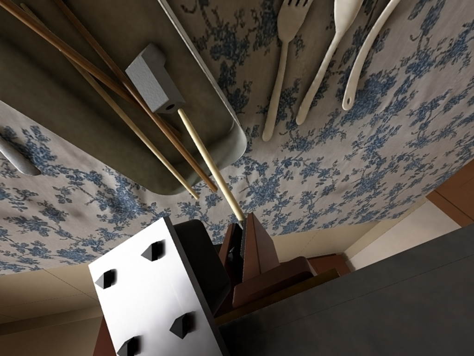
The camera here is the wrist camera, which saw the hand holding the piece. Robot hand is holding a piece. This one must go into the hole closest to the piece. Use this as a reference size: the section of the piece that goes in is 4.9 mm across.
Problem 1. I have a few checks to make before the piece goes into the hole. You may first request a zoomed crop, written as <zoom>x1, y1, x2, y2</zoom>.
<zoom>130, 60, 230, 160</zoom>
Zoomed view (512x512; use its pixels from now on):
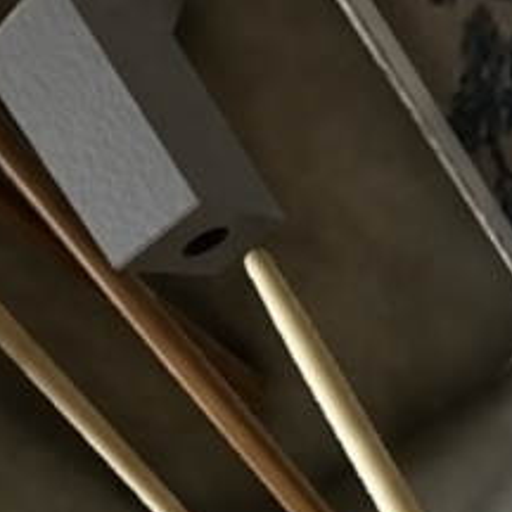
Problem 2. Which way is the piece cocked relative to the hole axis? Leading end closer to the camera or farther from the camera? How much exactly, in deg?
17° farther
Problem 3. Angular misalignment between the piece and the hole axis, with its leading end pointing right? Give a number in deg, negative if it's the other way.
3
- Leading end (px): (254, 255)
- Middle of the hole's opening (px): (205, 242)
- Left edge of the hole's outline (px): (182, 255)
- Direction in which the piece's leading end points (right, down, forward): [-0.50, -0.86, 0.12]
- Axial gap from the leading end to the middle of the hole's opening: 4.9 mm
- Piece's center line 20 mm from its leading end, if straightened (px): (328, 372)
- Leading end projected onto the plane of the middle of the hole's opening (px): (235, 226)
